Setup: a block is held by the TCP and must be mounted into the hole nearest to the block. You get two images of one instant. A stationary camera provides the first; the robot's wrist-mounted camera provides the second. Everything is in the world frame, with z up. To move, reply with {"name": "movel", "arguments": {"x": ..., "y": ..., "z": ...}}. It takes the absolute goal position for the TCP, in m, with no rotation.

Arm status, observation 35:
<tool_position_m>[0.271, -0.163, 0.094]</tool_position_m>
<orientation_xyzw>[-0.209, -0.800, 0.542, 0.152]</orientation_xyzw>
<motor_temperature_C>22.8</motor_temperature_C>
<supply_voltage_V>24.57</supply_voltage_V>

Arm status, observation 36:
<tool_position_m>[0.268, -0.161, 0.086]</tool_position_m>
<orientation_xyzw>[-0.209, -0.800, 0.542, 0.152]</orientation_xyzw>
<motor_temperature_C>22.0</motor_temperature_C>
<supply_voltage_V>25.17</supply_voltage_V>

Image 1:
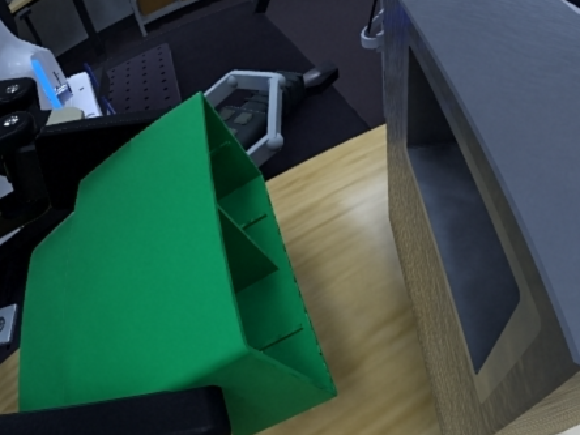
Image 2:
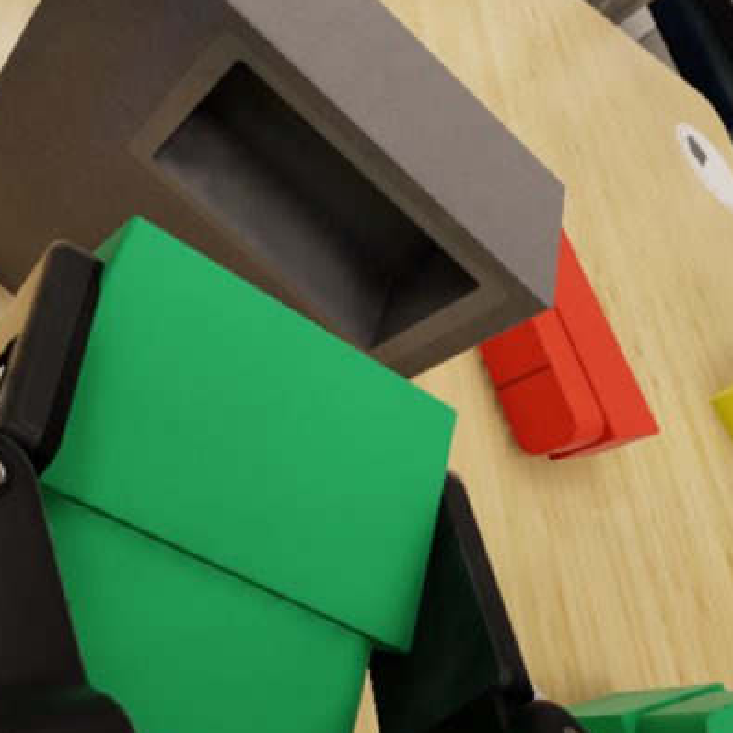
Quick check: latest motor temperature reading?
22.0 C
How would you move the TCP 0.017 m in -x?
{"name": "movel", "arguments": {"x": 0.251, "y": -0.161, "z": 0.086}}
